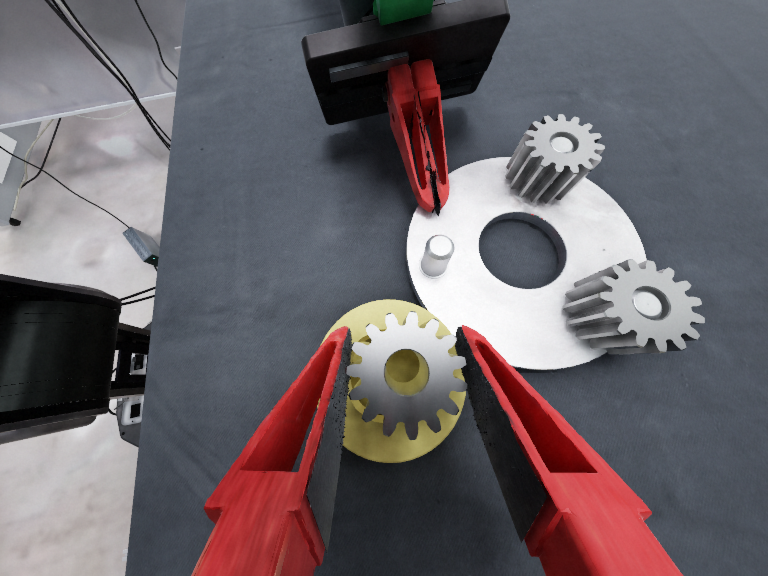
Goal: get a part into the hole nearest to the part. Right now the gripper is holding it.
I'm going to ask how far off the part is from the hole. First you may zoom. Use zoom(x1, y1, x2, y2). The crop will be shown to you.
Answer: zoom(300, 250, 540, 490)
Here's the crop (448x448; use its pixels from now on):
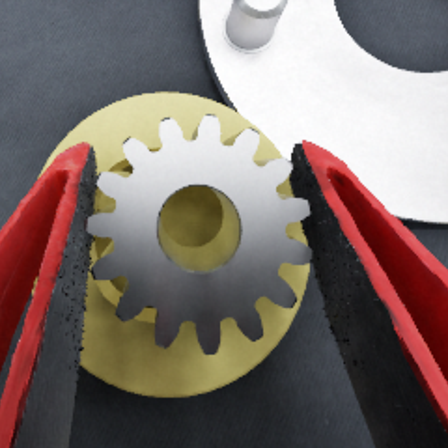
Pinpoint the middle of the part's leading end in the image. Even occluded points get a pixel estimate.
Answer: [191, 213]
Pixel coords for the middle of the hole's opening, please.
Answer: [165, 231]
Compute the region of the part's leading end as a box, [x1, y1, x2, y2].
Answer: [104, 125, 279, 309]
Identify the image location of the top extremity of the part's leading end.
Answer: [190, 125]
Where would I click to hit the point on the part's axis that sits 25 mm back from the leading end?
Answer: [198, 227]
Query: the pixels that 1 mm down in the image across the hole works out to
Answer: 4.1
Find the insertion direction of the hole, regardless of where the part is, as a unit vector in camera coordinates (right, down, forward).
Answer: [0.05, 0.29, 0.96]
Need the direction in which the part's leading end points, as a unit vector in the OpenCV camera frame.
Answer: [0.02, 0.21, 0.98]
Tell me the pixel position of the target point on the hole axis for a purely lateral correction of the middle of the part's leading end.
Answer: [163, 232]
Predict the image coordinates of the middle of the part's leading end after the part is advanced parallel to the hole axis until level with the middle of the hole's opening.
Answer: [191, 213]
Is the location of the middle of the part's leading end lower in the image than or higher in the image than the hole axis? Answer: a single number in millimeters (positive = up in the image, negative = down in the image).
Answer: 4.3
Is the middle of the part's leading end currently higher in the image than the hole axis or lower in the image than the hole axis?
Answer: higher
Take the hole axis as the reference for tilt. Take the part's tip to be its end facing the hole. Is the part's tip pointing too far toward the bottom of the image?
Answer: No
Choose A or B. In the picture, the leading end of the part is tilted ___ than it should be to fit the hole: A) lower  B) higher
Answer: B
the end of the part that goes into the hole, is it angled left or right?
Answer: left
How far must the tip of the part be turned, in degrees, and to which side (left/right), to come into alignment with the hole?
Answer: 2 degrees, right
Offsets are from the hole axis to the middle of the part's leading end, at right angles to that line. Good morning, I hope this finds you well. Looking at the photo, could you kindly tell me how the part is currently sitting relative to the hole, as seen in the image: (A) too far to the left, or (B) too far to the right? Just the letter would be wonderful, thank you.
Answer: B
